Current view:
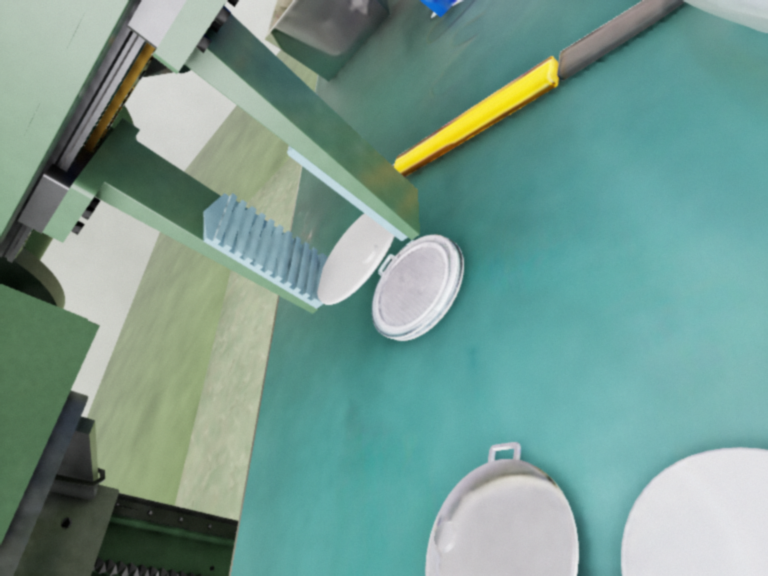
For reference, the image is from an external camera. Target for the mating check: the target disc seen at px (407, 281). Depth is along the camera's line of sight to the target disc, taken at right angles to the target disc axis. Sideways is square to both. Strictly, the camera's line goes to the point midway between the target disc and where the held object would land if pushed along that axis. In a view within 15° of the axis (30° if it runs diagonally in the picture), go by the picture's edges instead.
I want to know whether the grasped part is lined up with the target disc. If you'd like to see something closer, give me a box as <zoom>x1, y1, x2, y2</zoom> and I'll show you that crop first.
<zoom>240, 160, 500, 420</zoom>
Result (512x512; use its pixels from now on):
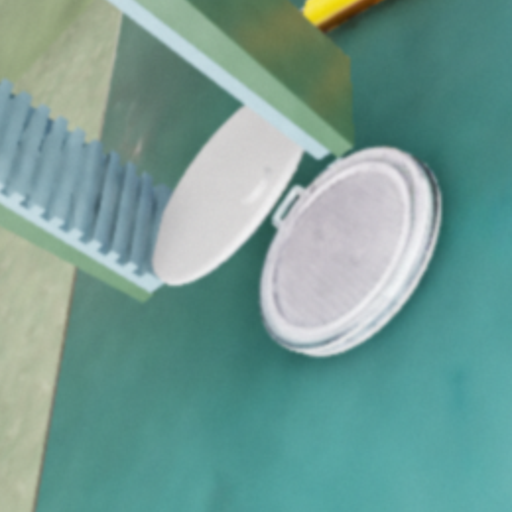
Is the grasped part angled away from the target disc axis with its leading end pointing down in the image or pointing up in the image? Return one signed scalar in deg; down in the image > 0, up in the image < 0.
+3
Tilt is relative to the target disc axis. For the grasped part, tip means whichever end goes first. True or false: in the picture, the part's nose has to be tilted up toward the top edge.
True
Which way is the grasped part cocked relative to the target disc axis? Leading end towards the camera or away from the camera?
Towards
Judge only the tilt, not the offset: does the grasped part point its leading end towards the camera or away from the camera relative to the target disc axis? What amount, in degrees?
7° towards
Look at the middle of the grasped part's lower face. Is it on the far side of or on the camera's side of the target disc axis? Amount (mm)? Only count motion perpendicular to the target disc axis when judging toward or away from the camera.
4 mm to the far side
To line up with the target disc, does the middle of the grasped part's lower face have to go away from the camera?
No
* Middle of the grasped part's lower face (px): (237, 174)
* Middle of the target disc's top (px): (330, 238)
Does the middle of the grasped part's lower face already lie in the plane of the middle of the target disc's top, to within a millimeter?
No
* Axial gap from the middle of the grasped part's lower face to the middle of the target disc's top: 22 mm
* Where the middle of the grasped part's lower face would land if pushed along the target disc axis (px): (321, 230)
